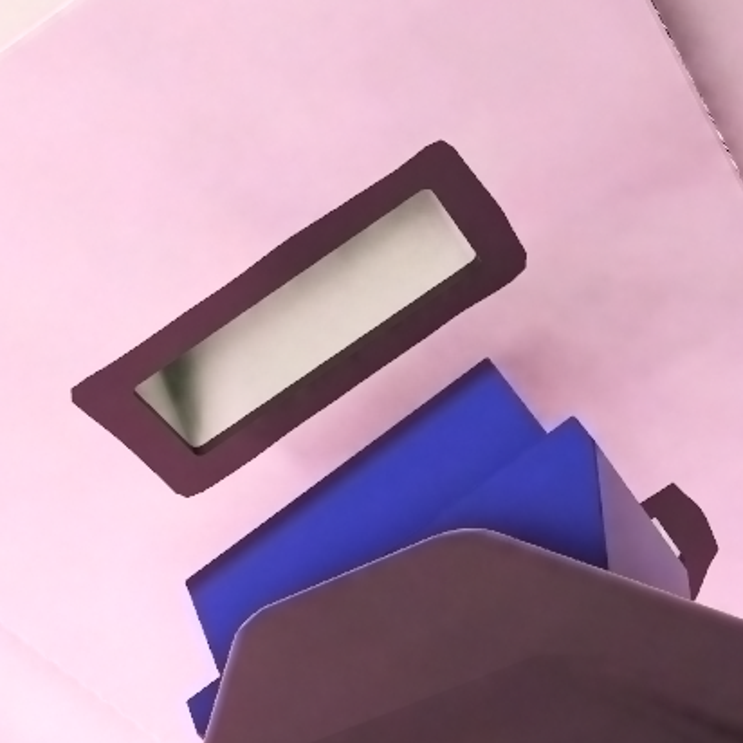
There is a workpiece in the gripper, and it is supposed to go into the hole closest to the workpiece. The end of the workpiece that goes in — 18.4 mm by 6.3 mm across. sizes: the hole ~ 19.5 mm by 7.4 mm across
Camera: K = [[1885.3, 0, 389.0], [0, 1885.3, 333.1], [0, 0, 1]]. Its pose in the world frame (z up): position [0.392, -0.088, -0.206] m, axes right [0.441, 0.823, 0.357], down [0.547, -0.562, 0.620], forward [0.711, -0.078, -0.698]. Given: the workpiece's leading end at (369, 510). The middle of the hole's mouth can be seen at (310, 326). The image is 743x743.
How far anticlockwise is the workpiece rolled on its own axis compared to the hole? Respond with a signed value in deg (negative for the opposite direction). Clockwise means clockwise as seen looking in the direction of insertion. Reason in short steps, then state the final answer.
Across its leading end, its midline runs from (220, 620) to (519, 399)
Matched to the hole, that would run from (220, 620) to (518, 398)
So it's rolled about 0°
=> 0

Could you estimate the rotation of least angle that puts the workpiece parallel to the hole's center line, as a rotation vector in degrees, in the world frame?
[4, 14, 0]

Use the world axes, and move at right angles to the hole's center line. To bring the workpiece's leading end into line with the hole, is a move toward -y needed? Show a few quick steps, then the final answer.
Move to the right ≈ 1.7 mm, along [0.17, 0.99, 0.00]
Move away from the viewer ≈ 0.0 mm, along [0.99, -0.17, 0.00]
y: 1.7 × 0.99 + 0.0 × -0.17 = 1.7 mm
=> no

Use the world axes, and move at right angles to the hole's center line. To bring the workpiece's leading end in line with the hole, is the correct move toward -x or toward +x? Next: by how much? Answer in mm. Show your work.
Move to the right ≈ 1.7 mm, along [0.17, 0.99, 0.00]
Move away from the viewer ≈ 0.0 mm, along [0.99, -0.17, 0.00]
x: 1.7 × 0.17 + 0.0 × 0.99 = 0.3 mm
=> 0.3 mm +x

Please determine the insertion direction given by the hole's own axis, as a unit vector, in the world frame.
[0.00, 0.00, -1.00]

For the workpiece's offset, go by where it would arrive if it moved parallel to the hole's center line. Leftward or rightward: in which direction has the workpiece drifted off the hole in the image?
Leftward

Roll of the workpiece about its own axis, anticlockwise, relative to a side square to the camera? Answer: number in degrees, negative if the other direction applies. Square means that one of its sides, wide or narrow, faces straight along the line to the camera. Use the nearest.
8

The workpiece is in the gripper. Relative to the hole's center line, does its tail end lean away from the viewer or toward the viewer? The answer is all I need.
toward

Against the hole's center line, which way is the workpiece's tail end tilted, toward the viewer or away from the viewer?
toward
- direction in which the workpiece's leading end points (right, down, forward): [-0.29, -0.43, 0.86]
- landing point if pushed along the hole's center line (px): (283, 340)
